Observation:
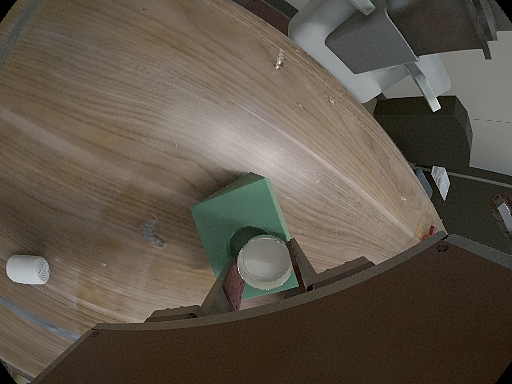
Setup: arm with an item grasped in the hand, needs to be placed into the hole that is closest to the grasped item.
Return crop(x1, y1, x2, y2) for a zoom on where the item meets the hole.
crop(170, 190, 330, 350)
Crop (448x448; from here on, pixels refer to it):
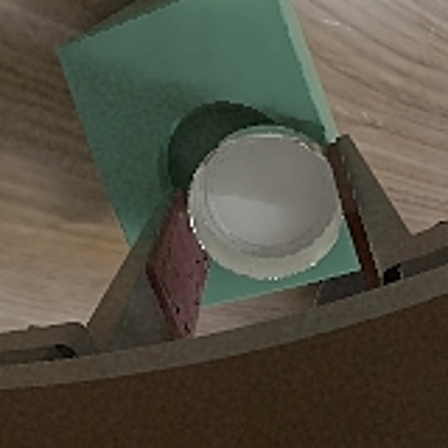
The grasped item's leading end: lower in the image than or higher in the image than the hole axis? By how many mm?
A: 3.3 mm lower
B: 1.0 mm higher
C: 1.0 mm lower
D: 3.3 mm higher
A
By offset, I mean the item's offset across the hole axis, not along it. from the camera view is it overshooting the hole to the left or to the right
to the right
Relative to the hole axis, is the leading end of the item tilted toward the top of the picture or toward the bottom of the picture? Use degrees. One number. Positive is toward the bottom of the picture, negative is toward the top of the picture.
1
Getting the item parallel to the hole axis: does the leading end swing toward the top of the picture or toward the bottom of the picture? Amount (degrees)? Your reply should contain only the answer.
Up, 1°
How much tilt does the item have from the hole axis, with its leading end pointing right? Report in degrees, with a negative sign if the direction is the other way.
-8
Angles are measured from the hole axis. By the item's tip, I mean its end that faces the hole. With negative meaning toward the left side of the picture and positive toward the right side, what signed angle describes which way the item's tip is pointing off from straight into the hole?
-8°
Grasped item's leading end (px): [268, 193]
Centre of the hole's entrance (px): [226, 173]
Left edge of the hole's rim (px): [157, 168]
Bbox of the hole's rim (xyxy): [157, 101, 299, 240]
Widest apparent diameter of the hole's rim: 146 px
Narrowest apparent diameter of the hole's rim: 134 px
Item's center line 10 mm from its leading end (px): [266, 204]
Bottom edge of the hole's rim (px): [226, 240]
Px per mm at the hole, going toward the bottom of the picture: 3.4
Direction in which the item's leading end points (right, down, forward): [0.09, 0.02, 1.00]
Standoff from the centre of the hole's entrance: 5.1 mm
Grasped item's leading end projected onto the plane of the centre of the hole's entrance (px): [271, 187]
